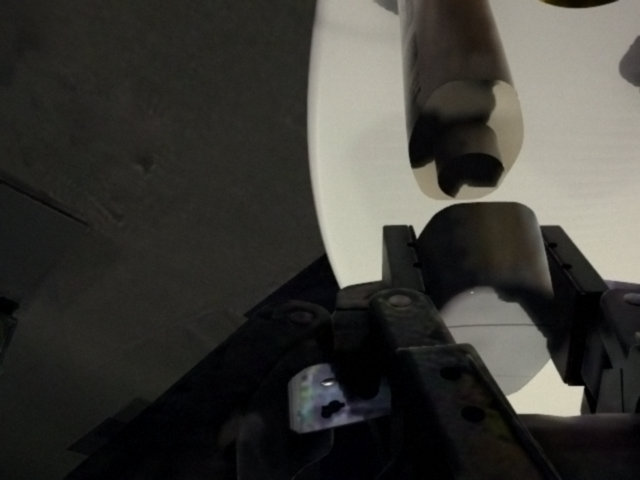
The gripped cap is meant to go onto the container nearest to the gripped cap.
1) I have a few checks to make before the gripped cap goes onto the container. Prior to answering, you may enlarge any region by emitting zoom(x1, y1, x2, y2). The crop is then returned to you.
zoom(320, 10, 640, 330)
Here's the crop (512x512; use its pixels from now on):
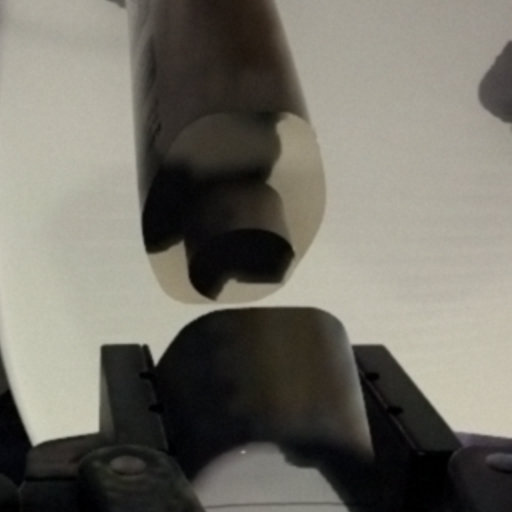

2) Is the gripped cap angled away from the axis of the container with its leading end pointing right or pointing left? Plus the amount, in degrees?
Left, 1 deg

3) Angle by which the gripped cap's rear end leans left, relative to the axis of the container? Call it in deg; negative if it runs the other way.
-1

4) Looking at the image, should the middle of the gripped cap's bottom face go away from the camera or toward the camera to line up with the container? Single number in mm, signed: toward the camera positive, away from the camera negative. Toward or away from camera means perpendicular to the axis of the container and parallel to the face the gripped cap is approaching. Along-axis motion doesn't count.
-4.1

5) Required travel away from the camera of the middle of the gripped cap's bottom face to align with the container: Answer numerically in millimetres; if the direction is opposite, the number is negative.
4.1

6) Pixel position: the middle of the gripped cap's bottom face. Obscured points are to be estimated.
[245, 411]

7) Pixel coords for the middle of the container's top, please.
[242, 267]

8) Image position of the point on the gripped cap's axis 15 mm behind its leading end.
[260, 496]

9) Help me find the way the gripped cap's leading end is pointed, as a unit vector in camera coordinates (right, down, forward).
[0.01, -0.76, 0.65]

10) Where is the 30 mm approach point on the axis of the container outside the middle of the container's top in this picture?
[267, 407]

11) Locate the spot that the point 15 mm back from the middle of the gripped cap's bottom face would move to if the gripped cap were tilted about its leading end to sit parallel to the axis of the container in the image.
[259, 497]

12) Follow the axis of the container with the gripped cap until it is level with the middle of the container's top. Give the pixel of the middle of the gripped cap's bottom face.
[220, 254]
